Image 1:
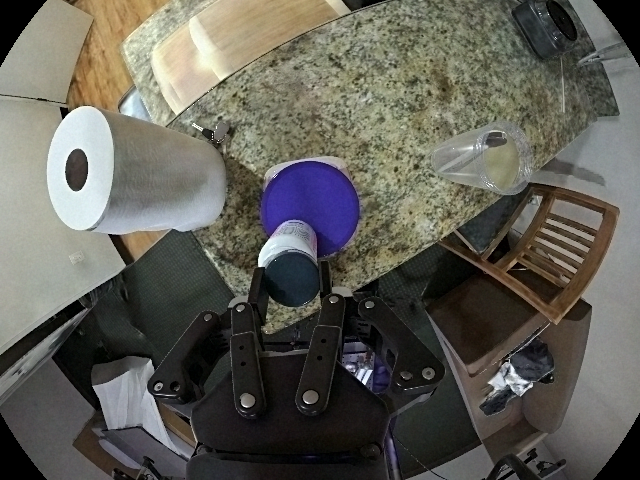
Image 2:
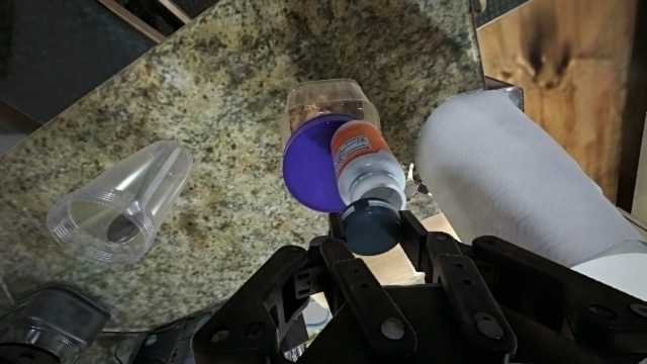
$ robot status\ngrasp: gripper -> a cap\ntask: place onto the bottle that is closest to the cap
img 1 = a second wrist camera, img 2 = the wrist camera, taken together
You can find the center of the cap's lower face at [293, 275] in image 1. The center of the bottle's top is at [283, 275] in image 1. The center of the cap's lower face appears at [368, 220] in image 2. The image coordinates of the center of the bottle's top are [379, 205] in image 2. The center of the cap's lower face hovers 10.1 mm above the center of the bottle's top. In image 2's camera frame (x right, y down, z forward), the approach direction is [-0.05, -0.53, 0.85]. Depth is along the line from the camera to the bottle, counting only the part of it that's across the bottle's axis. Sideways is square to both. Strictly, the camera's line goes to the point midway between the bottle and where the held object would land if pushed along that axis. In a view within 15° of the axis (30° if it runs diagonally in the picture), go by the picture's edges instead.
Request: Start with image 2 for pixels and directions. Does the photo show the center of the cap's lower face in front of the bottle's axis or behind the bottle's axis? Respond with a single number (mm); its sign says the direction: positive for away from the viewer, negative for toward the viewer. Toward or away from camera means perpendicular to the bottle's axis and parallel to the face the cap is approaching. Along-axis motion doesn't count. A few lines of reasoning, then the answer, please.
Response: Image 2: leading end at [368, 220], bottle at [379, 205]
Image 1: leading end at [293, 275], bottle at [283, 275]
Let g be the gap along the axis, d the offset away from image 2's camera, and s the offset to the right in image 2
s ≈ -10.0 mm
In image 2 it looks 6.5 mm out along the axis: 0.64 g + 0.77 d + 0.03 s = 6.5
In image 1 it looks -2.4 mm out along the axis: 0.4 g - 0.67 d + 0.63 s = -2.4
Solving: g = 10.3 mm, d = 0.3 mm
Answer: +0.3
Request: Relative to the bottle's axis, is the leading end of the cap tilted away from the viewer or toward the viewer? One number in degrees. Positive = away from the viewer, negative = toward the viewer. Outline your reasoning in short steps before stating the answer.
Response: If it were straight, the cap would be seen about 42° from end-on
It's seen about 45° from end-on
Its back end leans 45 - 42 = 3° away from the viewer, so its leading end points toward the viewer
Answer: -3
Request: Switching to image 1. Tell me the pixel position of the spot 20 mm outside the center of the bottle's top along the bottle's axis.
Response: [279, 286]
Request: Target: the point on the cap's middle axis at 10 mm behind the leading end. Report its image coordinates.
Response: [292, 280]
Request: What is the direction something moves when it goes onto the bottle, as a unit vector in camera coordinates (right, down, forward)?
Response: [-0.01, -0.25, 0.97]
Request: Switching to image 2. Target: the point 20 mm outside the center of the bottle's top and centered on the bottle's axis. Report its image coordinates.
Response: [387, 225]
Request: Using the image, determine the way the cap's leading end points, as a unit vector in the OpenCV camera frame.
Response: [-0.04, -0.57, 0.82]
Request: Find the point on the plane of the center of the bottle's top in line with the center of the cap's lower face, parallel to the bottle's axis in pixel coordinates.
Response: [365, 210]
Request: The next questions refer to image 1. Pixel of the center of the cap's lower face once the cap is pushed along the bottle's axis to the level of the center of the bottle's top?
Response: [294, 270]
